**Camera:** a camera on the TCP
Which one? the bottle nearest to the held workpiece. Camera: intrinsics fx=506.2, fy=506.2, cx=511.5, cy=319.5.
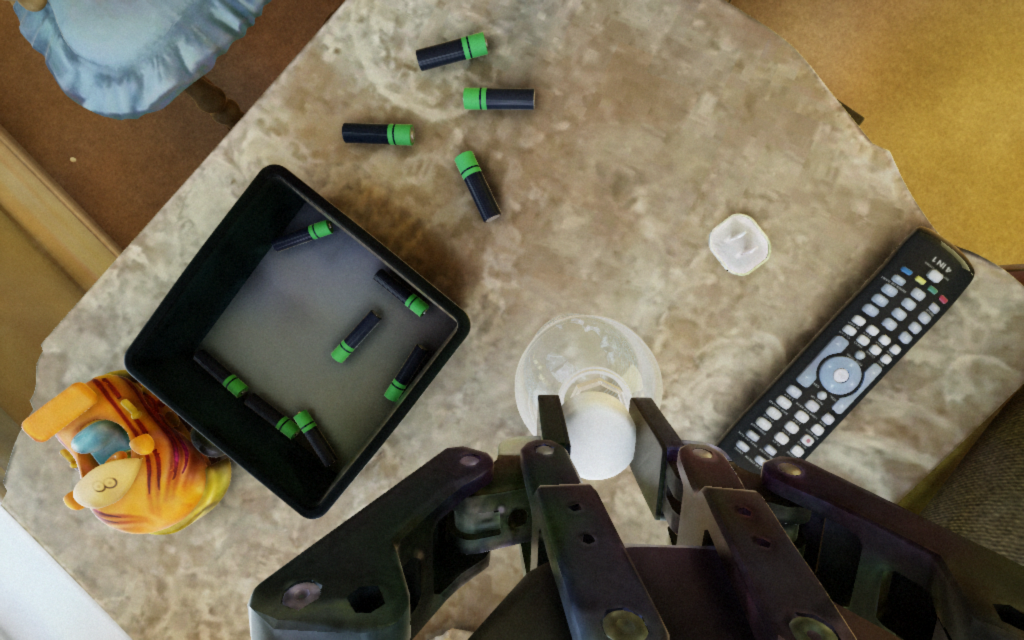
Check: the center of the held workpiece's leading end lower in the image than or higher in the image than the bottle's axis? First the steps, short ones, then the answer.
Leading end at (591, 429), bottle at (598, 412)
Gap along the axis ≈ 5.7 mm
Pushed straight on, it lands at (590, 425)
Its miss has a component of 13.2 px down in the image
Scale that way ≈ 2.89 px/mm
Offset = 13.2 / 2.89 = 4.6 mm
=> Lower
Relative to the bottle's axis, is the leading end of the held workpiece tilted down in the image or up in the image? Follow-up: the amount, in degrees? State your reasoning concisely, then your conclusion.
Leading end at (591, 429)
10 mm back along its center line: (596, 442)
If it were straight, that would be at (594, 437)
The difference has a component of 5.5 px down in the image
At about 3.17 px/mm, that's 5.5 / 3.17 = 1.7 mm
Its tail end leans asin(1.7 / 10) = 10° that way, so its leading end points up in the image
=> Up, 10 degrees
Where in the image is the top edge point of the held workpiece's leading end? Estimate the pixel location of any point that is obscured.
(593, 391)
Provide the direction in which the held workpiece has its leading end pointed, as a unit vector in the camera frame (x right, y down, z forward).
[-0.01, -0.20, 0.98]
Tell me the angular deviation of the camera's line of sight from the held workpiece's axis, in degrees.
25 degrees
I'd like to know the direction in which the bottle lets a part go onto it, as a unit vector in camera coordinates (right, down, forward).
[0.07, -0.03, 1.00]
